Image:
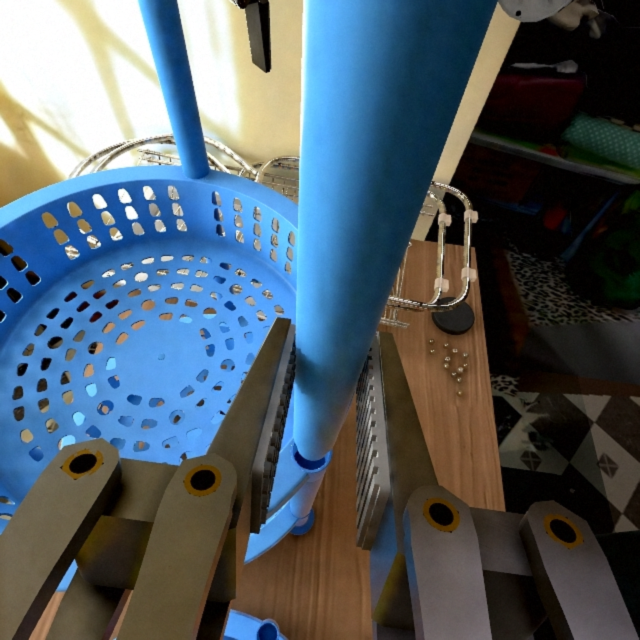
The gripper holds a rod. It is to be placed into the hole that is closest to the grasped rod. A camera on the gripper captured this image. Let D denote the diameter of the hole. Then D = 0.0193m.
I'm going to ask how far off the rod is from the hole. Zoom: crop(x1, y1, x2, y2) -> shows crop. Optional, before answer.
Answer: crop(250, 400, 350, 500)
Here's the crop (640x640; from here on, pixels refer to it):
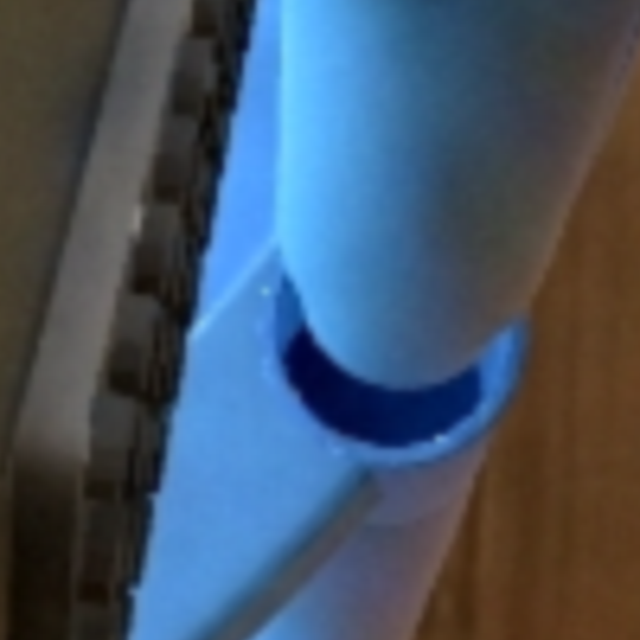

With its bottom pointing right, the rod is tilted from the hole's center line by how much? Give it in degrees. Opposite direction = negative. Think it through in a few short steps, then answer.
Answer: Bottom at [404, 283]
50 mm back along its center line: [442, 82]
If it were straight, that would be at [444, 84]
The difference has a component of 1.6 px left
At about 15.12 px/mm, that's 1.6 / 15.12 = 0.1 mm
Its tail end leans asin(0.1 / 50) = 0° that way
So: 0

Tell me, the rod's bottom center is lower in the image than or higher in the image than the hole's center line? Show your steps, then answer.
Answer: Bottom at [404, 283], hole at [392, 325]
Gap along the axis ≈ 6.3 mm
Pushed straight in, it lands at [400, 303]
Its miss has a component of 22.9 px up in the image
Scale that way ≈ 12.08 px/mm
Offset = 22.9 / 12.08 = 1.9 mm
So: Higher
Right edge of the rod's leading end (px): [508, 285]
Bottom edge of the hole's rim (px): [391, 447]
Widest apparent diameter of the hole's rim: 237 px
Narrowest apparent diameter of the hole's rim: 230 px
